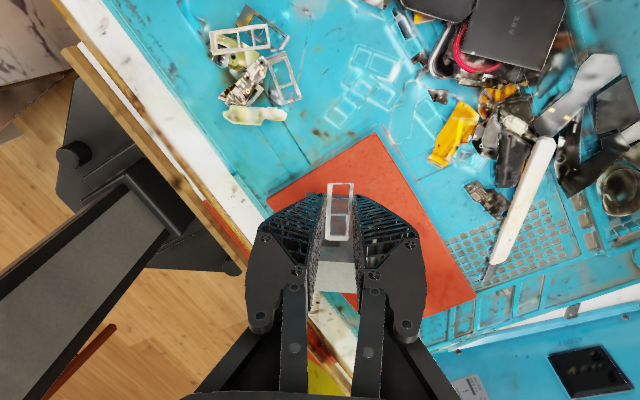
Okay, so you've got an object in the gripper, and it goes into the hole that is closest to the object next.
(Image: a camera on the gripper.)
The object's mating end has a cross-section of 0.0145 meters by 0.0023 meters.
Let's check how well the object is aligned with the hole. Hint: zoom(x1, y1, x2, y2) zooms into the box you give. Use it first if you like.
zoom(270, 160, 400, 290)
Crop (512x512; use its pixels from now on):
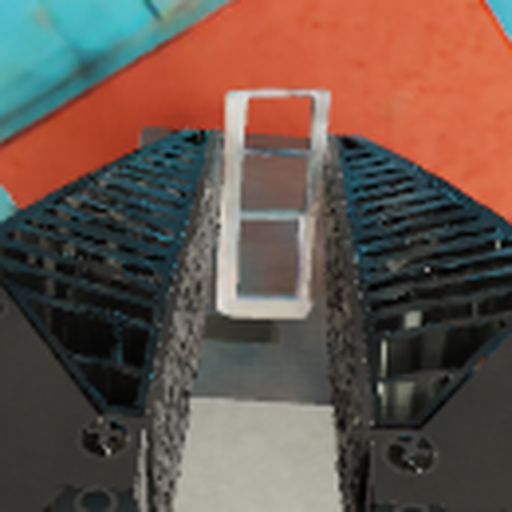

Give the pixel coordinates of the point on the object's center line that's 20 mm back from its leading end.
(270, 195)

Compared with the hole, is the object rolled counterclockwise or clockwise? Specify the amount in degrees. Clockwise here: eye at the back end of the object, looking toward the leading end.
3° counterclockwise

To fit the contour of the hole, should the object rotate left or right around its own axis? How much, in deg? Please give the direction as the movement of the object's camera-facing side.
3° left

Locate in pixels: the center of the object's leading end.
(262, 314)

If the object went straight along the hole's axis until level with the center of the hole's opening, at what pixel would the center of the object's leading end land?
(258, 353)

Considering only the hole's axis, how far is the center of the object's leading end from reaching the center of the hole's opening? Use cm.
0.72 cm

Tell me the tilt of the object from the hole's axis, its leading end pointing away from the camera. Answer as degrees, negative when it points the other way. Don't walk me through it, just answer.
-4

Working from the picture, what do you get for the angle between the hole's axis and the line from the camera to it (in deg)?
55

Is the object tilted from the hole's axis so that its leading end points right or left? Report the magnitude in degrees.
1° right

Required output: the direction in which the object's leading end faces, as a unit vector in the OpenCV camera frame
[-0.04, 0.91, 0.41]

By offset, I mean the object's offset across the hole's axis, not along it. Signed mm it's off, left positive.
-6.0 mm

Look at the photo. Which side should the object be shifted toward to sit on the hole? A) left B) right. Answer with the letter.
A

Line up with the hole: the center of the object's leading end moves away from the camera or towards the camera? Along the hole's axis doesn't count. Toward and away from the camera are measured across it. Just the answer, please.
away

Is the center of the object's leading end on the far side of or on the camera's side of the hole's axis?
camera's side
